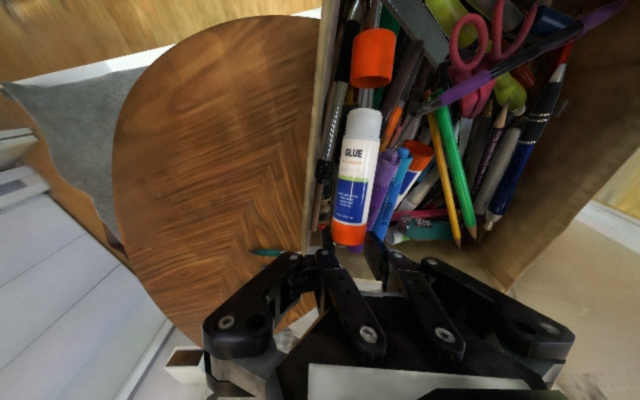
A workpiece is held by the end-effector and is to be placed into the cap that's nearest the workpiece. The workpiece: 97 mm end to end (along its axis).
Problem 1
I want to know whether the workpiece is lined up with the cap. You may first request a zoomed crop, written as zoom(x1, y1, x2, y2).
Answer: zoom(270, 50, 490, 270)
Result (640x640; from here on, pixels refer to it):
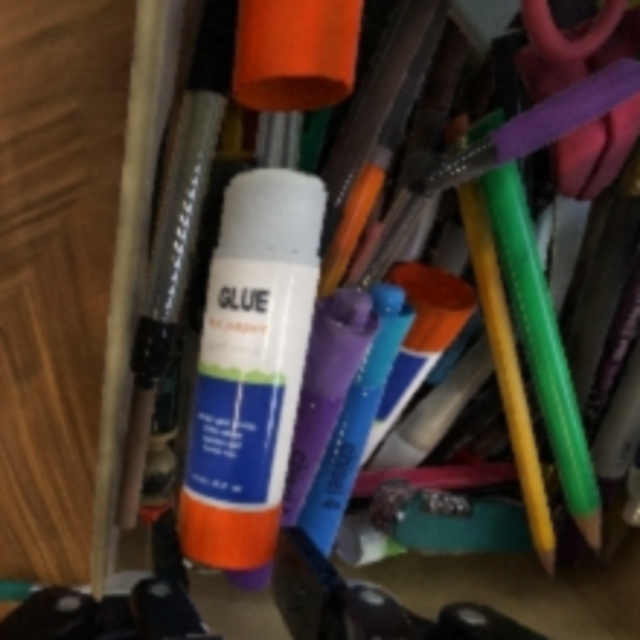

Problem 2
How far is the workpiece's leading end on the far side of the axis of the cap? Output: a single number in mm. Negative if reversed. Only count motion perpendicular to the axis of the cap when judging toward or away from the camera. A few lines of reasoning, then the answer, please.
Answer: Leading end at (277, 179), cap at (290, 95)
Gap along the axis ≈ 19.0 mm
Pushed straight in, it lands at (284, 91)
Its miss has a component of 3.6 px closer to the camera
Scale that way ≈ 1.44 px/mm
Offset = 3.6 / 1.44 = 2.5 mm
So: -2.5

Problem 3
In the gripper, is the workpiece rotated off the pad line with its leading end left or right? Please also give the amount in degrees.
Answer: 1° right

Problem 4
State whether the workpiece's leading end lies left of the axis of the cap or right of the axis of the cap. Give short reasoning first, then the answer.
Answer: Leading end at (277, 179), cap at (290, 95)
Gap along the axis ≈ 19.0 mm
Pushed straight in, it lands at (284, 91)
Its miss has a component of 7.1 px left
Scale that way ≈ 4.37 px/mm
Offset = 7.1 / 4.37 = 1.6 mm
So: Left

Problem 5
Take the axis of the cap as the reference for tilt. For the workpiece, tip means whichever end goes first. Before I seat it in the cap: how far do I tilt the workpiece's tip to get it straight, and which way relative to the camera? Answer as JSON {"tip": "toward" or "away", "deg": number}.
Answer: {"tip": "toward", "deg": 3}

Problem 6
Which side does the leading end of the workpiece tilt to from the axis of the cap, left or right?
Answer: Right

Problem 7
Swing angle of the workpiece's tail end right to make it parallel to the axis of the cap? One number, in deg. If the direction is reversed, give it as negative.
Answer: +3

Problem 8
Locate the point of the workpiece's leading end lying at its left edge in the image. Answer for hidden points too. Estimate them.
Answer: (230, 177)

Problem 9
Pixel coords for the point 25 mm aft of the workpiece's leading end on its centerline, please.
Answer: (263, 286)

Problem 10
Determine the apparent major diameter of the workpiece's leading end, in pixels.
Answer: 94

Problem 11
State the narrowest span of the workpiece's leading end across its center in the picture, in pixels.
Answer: 23

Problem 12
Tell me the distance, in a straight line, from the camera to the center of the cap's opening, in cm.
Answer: 16.2 cm

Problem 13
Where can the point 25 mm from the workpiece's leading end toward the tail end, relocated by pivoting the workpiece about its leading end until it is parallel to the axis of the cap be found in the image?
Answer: (268, 286)

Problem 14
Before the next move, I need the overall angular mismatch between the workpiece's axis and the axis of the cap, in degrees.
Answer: 4
